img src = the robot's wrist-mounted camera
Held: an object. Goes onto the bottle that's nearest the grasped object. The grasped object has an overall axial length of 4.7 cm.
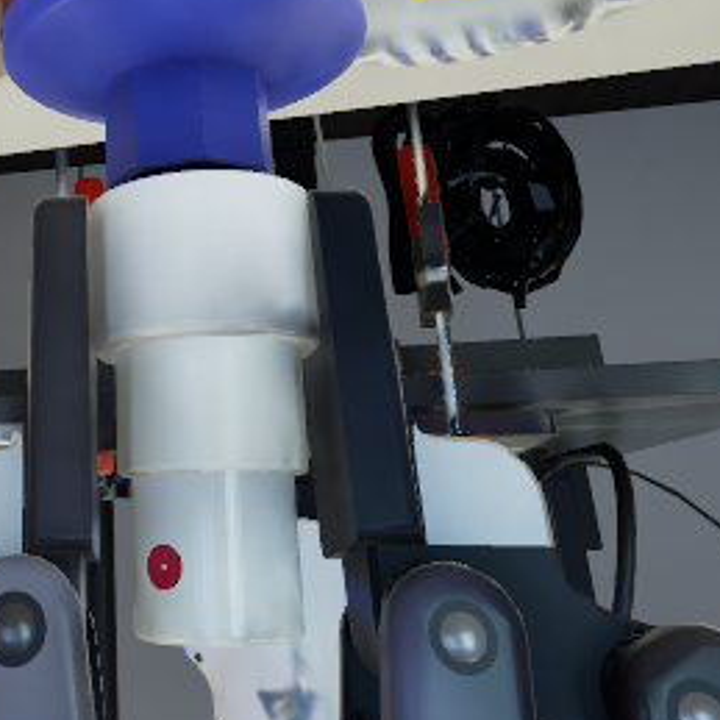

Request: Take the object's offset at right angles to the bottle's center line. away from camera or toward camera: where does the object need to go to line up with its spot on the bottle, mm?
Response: away from camera, 6.9 mm
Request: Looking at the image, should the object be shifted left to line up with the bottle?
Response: Yes
